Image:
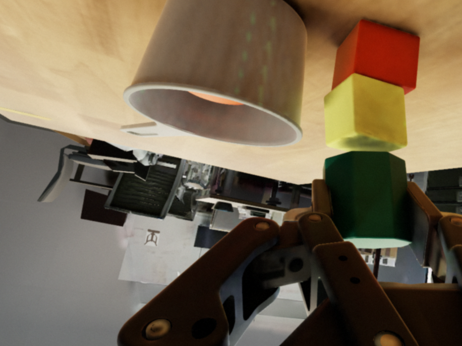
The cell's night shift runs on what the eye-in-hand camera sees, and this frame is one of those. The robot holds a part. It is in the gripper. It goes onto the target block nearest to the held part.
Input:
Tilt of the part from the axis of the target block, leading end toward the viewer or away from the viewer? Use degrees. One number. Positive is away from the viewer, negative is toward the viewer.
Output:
7.6

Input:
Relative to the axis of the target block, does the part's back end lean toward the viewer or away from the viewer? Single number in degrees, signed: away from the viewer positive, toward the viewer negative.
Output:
-7.6

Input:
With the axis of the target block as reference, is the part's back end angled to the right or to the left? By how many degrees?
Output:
Right, 9.6°
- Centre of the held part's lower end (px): (362, 164)
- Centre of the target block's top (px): (363, 147)
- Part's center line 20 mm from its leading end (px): (364, 205)
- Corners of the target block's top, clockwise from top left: (324, 146), (354, 134), (408, 148), (370, 158)
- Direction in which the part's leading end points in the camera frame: [0.02, -0.92, 0.40]
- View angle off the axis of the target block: 75.4°
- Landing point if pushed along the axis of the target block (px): (364, 147)
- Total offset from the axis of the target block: 1 mm
